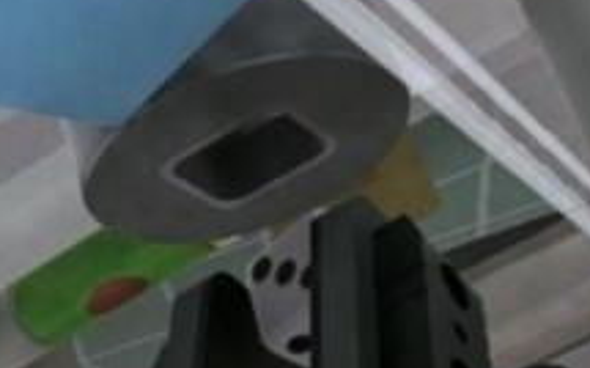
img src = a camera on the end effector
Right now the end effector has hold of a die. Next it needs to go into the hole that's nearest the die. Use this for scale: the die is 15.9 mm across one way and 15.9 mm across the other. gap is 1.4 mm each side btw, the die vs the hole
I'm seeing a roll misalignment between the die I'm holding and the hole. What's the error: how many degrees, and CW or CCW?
13° CCW
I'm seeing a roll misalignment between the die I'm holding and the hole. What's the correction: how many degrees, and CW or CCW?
13° CW
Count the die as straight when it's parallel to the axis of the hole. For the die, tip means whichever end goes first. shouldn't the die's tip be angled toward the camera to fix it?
yes
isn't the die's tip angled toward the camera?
no
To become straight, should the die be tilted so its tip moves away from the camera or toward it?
It should be tilted so its tip moves toward the camera.
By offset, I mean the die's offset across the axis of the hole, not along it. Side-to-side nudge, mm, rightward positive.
-4.0 mm
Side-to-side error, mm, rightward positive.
4.0 mm
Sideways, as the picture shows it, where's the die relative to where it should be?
Too far right
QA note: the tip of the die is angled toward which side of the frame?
Right
